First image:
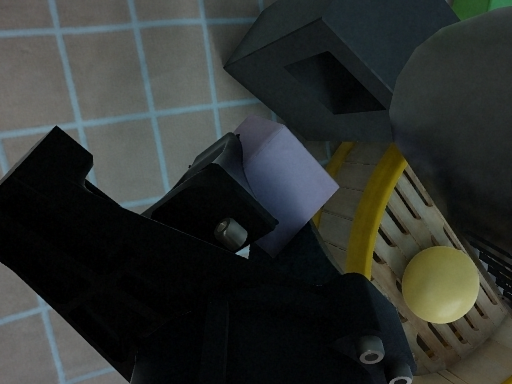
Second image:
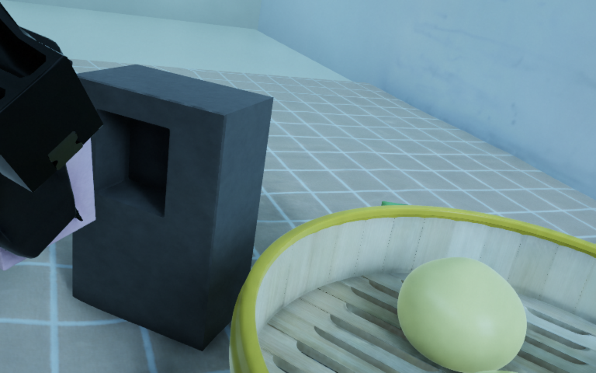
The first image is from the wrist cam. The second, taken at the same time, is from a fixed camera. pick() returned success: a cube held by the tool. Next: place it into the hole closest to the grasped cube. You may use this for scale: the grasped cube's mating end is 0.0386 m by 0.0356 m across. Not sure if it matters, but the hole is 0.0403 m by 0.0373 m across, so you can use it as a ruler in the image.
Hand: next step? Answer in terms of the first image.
Swing the cube's rear end 9.5 degrees right and 4.3 degrees towards the camera, pivoting on its leading end. Twist it 3.9 degrees counterclockwise, as seen from its rear end. Shift the cube 0.0112 m away from the camera. Then push it straight in.
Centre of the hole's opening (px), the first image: (331, 87)
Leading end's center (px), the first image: (293, 147)
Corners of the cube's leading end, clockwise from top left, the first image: (250, 112), (286, 122), (342, 185), (298, 165)
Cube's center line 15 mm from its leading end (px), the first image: (269, 173)
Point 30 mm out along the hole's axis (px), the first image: (296, 141)
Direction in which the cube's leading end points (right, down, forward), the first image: [0.68, -0.74, 0.04]
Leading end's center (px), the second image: (60, 159)
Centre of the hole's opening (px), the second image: (130, 163)
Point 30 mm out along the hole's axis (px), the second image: (80, 183)
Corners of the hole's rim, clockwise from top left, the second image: (96, 108), (170, 128), (164, 217), (94, 194)
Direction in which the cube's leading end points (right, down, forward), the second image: [0.50, -0.38, 0.78]
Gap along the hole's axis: 0.0360 m
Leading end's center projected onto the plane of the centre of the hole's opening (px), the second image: (123, 138)
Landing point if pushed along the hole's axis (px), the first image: (338, 78)
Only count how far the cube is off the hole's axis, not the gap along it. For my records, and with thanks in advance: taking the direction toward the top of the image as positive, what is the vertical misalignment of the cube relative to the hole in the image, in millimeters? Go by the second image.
+11.0 mm
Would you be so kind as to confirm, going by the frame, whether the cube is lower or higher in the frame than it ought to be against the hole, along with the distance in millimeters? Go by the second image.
Higher, 11.0 mm
